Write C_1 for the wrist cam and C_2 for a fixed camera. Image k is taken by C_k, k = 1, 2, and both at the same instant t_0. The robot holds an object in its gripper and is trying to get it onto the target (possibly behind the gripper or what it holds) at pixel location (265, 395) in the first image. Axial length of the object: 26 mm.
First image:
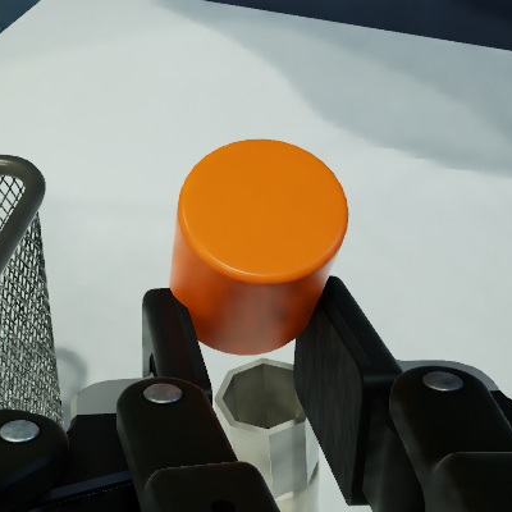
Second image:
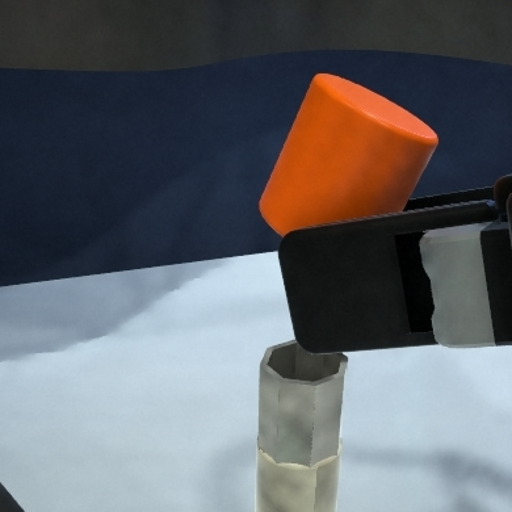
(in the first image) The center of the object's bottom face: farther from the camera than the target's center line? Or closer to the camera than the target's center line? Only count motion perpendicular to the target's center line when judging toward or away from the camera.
Closer
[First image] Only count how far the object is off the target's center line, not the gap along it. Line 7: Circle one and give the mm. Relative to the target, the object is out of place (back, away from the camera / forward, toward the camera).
Forward, toward the camera, 3 mm
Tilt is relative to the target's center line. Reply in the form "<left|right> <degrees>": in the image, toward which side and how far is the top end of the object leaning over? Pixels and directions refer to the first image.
right 9.5
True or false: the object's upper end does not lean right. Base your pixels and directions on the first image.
false
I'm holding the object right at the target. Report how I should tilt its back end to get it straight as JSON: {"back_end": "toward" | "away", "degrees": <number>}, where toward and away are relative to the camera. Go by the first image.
{"back_end": "away", "degrees": 18.9}
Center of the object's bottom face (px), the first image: x=241, y=291
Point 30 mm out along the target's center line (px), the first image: x=255, y=281
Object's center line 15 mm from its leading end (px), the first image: x=253, y=246
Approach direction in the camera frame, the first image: [0.21, 0.66, 0.72]
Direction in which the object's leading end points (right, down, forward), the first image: [0.05, 0.39, 0.92]
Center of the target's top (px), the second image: x=305, y=360
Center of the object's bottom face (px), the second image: x=318, y=232
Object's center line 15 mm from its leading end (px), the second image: x=351, y=163
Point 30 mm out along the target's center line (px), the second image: x=311, y=229
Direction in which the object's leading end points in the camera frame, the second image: [-0.46, 0.80, 0.38]
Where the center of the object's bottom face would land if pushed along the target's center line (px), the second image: x=310, y=369
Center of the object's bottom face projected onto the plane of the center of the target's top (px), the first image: x=253, y=407
